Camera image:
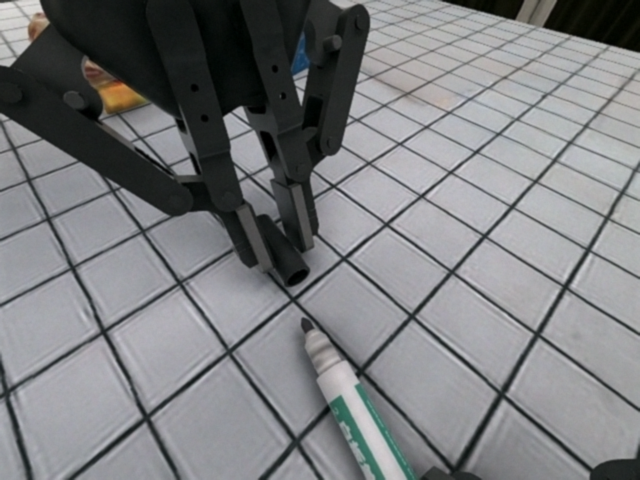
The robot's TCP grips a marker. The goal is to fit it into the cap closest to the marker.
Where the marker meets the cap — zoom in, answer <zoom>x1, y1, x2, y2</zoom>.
<zoom>210, 260, 360, 410</zoom>
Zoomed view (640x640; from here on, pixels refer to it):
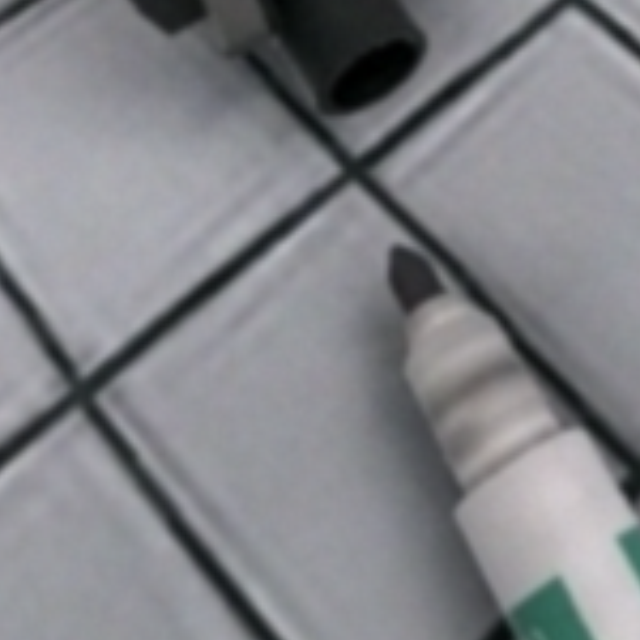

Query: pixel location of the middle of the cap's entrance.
(374, 74)

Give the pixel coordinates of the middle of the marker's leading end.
(394, 246)

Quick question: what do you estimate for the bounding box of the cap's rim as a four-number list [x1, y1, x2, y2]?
[330, 39, 417, 107]

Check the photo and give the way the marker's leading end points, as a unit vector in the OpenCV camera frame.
[-0.50, -0.71, 0.50]

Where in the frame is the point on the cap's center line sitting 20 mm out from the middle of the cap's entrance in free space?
(465, 206)

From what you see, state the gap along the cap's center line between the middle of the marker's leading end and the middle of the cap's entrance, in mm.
20 mm

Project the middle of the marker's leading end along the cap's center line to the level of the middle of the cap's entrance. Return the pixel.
(306, 108)

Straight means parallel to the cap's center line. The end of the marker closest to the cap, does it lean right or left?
It leans right.

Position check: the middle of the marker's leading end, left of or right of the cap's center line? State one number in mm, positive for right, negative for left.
-9

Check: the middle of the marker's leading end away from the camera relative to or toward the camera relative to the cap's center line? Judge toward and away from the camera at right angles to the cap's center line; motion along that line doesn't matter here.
toward

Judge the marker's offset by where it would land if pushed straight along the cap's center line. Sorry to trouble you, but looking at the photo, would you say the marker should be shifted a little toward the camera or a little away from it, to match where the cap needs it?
away
